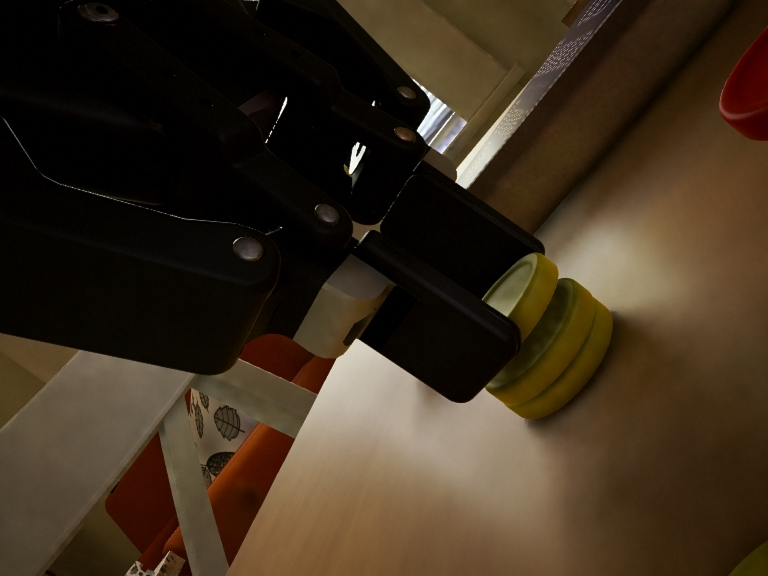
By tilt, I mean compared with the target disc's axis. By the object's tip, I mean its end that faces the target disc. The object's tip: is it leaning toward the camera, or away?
toward
